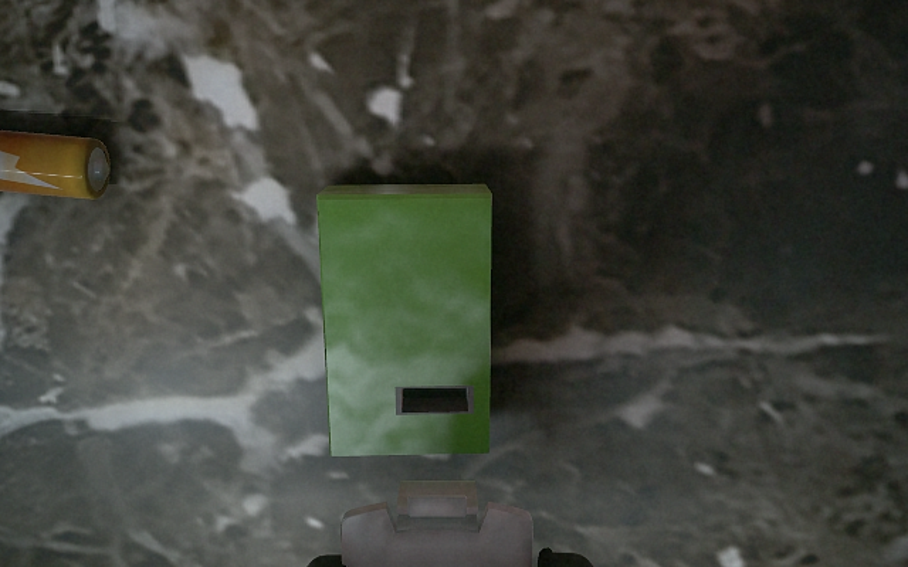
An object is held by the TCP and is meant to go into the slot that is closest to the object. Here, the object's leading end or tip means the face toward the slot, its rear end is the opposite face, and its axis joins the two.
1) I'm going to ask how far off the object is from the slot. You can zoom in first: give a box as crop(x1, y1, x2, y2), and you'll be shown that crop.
crop(320, 330, 540, 550)
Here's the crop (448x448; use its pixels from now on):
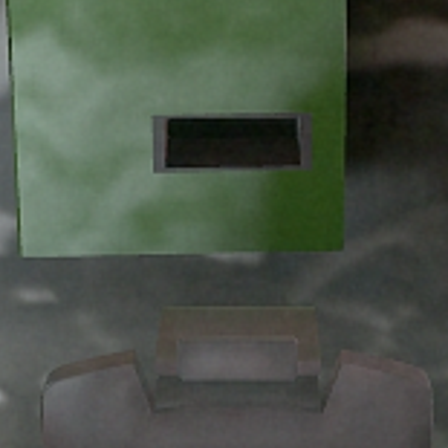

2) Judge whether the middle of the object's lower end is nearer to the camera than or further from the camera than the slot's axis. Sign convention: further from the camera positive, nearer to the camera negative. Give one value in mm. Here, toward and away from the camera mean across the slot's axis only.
3

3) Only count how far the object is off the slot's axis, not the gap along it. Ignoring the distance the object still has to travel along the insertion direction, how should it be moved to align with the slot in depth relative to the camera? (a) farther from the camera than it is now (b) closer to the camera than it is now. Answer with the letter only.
b

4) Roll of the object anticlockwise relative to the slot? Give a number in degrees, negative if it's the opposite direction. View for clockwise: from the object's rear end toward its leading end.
-1

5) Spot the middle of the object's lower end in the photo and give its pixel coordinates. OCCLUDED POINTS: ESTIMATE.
[238, 314]

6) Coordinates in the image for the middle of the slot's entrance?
[232, 142]

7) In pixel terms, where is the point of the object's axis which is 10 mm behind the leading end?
[237, 394]

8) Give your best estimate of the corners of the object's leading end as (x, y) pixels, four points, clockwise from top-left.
[162, 300], [314, 300], [314, 327], [162, 327]

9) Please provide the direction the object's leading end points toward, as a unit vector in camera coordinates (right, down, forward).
[-0.02, -0.23, 0.97]

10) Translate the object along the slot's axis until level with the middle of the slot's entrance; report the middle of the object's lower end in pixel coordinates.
[236, 173]

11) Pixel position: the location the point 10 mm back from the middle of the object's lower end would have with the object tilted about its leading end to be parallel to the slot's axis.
[240, 396]

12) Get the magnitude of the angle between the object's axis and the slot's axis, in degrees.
1°
